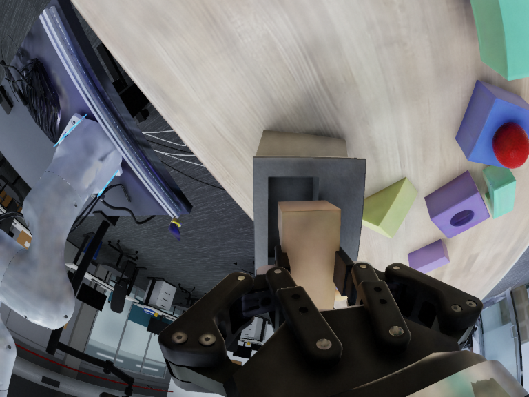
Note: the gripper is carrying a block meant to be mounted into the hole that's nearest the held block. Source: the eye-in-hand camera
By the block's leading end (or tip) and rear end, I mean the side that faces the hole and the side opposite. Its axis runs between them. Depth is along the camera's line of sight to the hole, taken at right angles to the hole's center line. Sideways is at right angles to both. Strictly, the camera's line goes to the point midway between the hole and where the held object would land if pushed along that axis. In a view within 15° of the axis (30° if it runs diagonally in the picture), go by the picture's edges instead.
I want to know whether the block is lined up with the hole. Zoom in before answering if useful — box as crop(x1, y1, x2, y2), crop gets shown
crop(200, 140, 400, 340)
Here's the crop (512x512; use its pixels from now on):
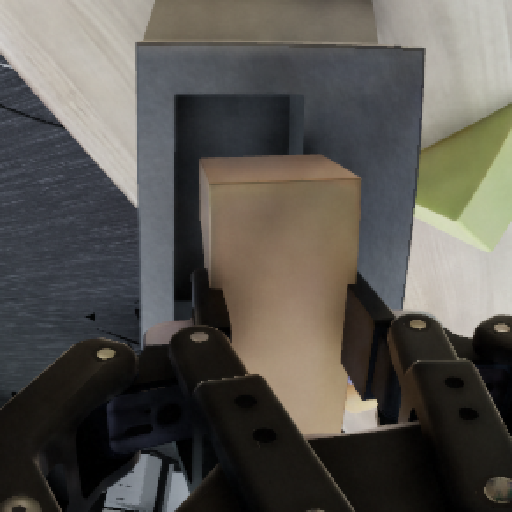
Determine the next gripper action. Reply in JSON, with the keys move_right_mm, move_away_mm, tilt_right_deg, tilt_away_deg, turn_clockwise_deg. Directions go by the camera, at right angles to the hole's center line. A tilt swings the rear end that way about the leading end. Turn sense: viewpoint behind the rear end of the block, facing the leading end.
{"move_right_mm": -0.7, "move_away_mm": -18.1, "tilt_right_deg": -2, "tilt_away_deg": 2, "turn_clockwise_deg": 1}
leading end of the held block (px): (259,274)
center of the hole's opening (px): (237,219)
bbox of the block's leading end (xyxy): [198, 153, 320, 381]
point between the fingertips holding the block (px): (272,297)
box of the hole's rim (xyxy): [173, 93, 305, 331]
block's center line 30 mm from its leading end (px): (276,313)
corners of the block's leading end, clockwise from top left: (198,157), (320,153), (310,374), (200,381)
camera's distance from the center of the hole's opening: 18.9 cm
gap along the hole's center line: 4.5 mm
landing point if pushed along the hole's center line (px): (257,269)
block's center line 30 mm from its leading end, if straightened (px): (274,317)
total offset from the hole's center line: 18.2 mm
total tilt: 3°
